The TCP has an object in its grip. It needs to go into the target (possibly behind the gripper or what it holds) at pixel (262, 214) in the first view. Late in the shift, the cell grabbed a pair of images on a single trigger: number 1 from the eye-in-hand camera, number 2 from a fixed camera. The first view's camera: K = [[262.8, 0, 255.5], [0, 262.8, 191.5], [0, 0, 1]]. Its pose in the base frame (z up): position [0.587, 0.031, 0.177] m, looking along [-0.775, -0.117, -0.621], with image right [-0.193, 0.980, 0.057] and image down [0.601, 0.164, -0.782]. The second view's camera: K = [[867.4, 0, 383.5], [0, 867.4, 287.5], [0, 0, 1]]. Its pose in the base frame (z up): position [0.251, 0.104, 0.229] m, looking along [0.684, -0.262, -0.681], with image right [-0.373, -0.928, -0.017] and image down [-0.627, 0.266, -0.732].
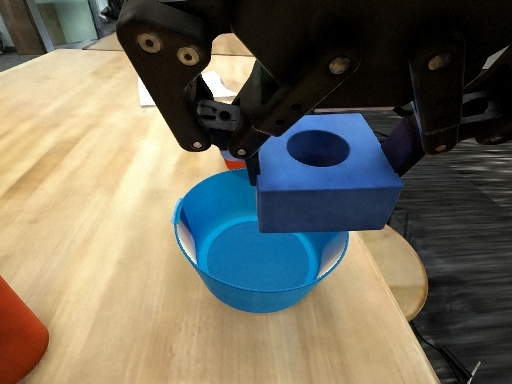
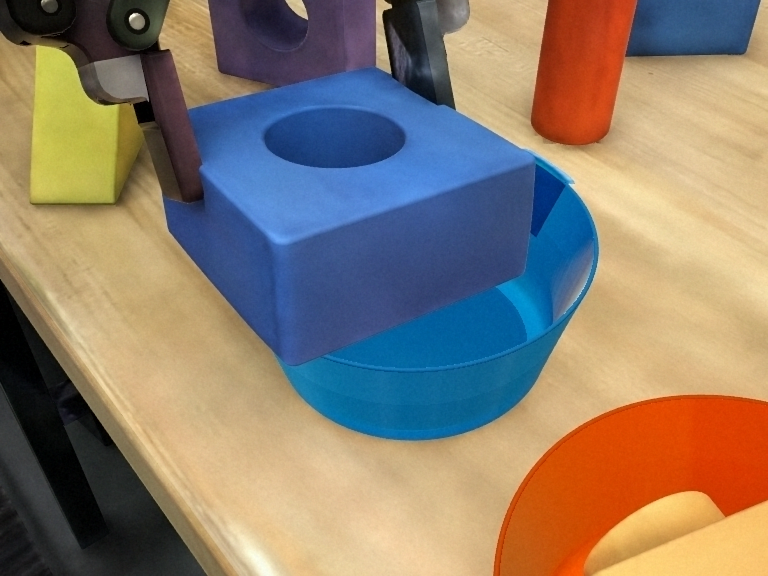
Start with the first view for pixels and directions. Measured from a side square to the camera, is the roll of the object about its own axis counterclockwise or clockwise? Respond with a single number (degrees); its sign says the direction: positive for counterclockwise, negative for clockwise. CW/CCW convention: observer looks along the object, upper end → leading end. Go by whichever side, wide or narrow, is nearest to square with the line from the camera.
15
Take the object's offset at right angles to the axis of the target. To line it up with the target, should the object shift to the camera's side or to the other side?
the camera's side
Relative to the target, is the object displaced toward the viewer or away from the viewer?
Away from the viewer
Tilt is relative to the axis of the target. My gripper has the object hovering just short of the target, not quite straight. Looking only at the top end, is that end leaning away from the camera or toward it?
Toward the camera.
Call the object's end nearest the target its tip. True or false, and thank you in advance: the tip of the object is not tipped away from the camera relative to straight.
False
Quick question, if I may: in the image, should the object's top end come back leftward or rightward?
It should come back 4° rightward.
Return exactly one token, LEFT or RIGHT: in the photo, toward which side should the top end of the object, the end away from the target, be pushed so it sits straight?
RIGHT
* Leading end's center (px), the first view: [309, 189]
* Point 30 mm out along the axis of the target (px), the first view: [266, 180]
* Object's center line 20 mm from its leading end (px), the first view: [313, 167]
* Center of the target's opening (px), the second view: [411, 234]
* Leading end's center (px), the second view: [341, 253]
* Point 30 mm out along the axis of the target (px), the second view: [412, 157]
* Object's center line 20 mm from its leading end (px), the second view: [339, 193]
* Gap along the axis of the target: 1.57 cm
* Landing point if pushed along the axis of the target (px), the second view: [344, 292]
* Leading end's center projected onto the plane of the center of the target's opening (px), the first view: [306, 206]
